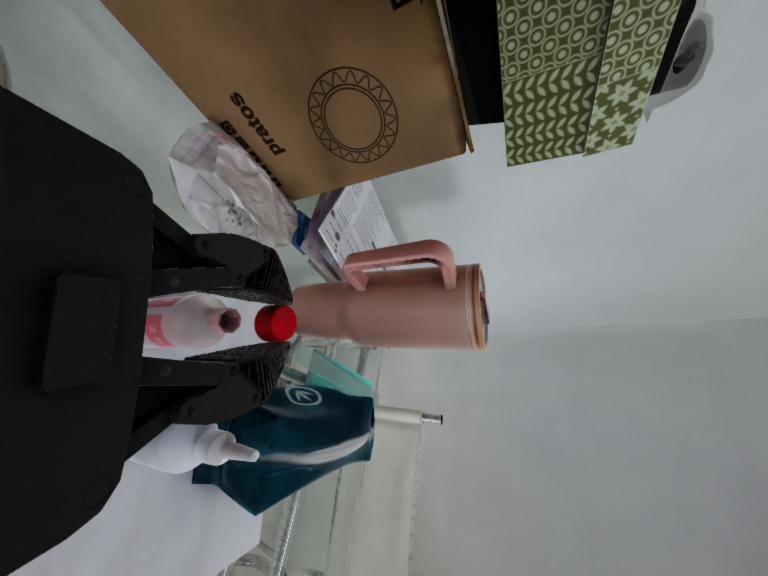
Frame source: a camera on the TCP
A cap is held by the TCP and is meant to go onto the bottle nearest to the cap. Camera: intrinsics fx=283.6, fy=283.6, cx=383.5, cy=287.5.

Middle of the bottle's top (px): [230, 320]
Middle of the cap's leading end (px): [267, 323]
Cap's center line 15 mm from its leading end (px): [285, 323]
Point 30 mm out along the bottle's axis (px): [260, 319]
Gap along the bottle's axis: 37 mm
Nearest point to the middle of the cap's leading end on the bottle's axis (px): [267, 319]
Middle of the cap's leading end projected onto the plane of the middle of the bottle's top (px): [230, 324]
